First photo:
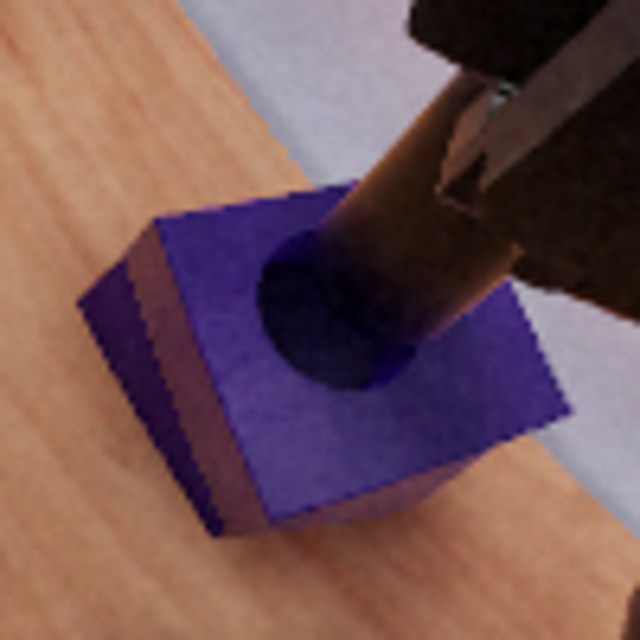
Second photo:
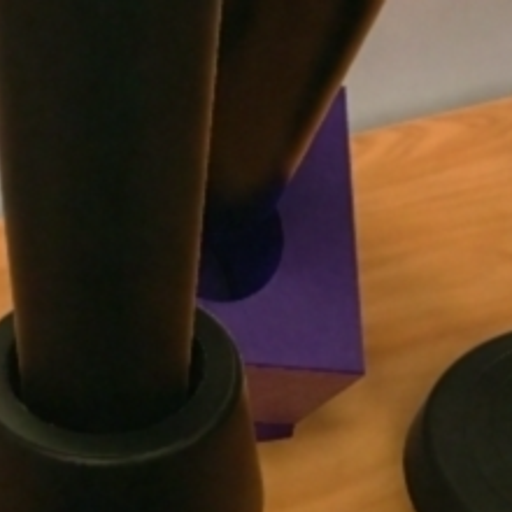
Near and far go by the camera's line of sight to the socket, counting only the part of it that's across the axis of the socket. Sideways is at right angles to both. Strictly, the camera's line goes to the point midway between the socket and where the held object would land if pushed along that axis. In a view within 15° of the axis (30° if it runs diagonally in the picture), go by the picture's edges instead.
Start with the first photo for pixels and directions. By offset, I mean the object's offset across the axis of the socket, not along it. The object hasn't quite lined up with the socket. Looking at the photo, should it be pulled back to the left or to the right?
It should be pulled back to the left.

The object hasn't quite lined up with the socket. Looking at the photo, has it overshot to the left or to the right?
It has overshot to the right.

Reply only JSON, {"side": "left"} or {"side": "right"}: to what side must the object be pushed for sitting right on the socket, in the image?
{"side": "left"}

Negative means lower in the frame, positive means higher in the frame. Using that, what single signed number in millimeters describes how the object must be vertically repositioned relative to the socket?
-7.5 mm

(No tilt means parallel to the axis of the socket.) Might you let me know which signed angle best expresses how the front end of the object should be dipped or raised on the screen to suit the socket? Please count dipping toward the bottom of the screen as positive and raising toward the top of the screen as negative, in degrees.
-9°
